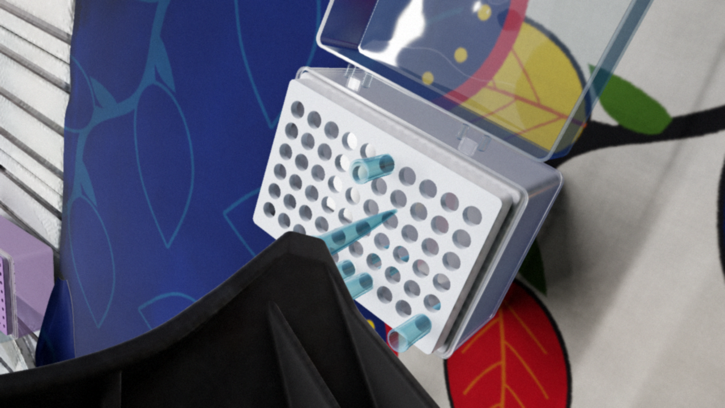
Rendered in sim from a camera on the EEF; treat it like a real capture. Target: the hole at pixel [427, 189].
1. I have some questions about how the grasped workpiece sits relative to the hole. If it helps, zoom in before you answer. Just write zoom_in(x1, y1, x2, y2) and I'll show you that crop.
zoom_in(310, 150, 450, 290)
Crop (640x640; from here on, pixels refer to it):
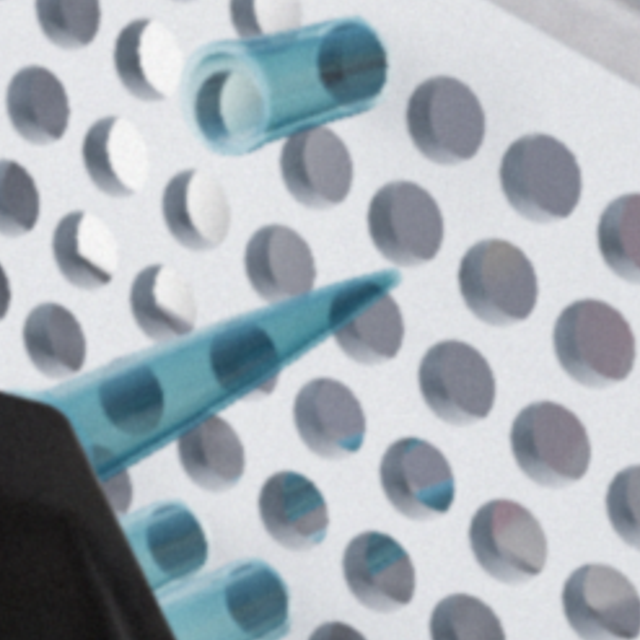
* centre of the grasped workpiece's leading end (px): (394, 276)
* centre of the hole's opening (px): (540, 180)
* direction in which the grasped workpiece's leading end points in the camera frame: [0.48, -0.21, 0.85]
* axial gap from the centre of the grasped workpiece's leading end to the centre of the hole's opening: 23.6 mm
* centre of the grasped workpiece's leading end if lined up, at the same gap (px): (389, 230)
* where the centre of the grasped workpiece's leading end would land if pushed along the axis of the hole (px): (544, 222)
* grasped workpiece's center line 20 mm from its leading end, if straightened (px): (245, 330)
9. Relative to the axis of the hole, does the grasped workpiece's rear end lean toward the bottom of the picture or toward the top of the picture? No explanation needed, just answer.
down
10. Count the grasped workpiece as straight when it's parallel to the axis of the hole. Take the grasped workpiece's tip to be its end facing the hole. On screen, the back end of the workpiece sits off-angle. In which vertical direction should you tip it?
Up
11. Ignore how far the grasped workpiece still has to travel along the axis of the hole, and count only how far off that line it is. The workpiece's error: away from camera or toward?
Away from the camera.
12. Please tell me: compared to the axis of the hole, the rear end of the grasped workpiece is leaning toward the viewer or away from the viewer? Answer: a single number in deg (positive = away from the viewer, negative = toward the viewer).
-7
